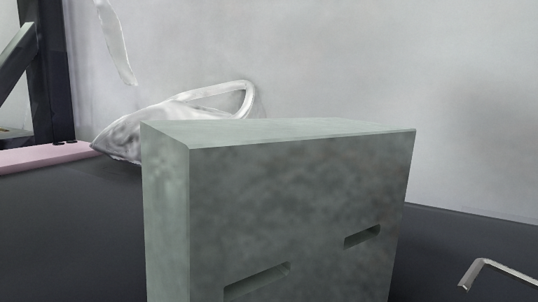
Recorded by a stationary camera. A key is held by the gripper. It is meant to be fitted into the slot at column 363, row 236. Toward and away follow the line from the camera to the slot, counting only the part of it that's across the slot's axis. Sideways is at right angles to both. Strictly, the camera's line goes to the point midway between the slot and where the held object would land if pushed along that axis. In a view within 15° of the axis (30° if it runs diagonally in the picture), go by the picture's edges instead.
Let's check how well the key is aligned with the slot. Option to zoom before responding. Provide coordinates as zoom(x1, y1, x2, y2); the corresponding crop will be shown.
zoom(238, 2, 538, 302)
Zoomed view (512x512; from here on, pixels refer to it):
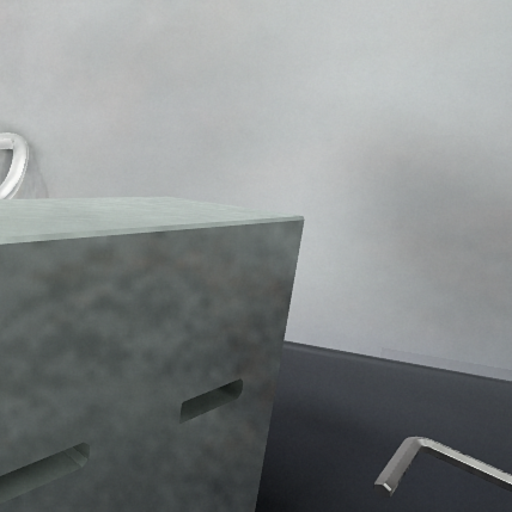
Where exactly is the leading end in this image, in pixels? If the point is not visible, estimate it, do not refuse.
(392, 459)
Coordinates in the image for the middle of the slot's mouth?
(213, 399)
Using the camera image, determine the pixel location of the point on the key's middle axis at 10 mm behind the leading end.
(470, 497)
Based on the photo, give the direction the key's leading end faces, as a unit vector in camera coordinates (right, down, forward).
[-0.64, -0.26, 0.72]
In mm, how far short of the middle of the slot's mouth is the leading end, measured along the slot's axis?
24 mm
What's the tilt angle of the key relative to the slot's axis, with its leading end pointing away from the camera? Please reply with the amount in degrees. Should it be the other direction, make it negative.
-5
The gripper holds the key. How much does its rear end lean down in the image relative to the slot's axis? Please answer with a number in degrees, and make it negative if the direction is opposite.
1
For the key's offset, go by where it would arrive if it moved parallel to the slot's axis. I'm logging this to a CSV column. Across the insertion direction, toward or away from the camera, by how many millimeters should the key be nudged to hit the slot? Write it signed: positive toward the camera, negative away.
14
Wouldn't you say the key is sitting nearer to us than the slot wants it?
No
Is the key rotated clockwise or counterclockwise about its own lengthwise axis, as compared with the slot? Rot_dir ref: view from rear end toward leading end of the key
Counterclockwise
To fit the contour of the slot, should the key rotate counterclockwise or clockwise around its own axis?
Clockwise
